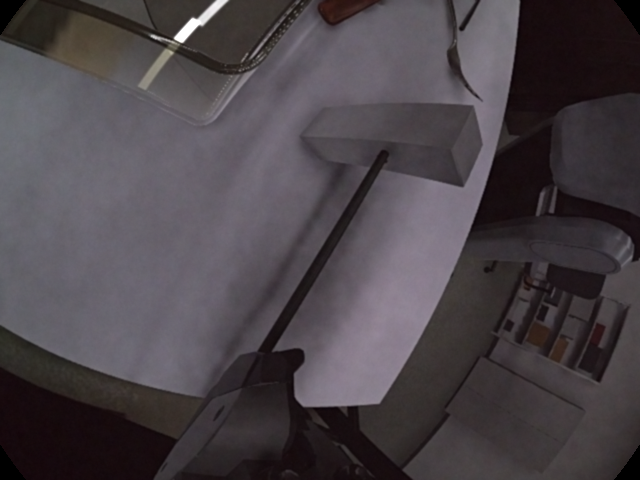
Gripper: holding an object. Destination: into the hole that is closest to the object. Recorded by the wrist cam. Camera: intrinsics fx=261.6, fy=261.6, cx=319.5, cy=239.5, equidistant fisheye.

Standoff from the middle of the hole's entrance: 0.3 mm
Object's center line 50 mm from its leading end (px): [320, 259]
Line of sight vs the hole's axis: 61°
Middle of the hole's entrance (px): [382, 158]
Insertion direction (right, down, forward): [0.57, -0.82, 0.11]
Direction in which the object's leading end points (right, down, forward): [0.52, -0.85, 0.11]

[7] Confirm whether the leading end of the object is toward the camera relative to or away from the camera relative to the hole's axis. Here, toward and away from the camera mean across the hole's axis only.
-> Toward

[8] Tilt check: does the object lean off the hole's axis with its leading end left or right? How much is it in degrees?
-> Left, 3°

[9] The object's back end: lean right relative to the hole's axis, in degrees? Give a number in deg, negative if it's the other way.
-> 3
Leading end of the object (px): [385, 151]
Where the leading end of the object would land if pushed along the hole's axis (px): [386, 150]
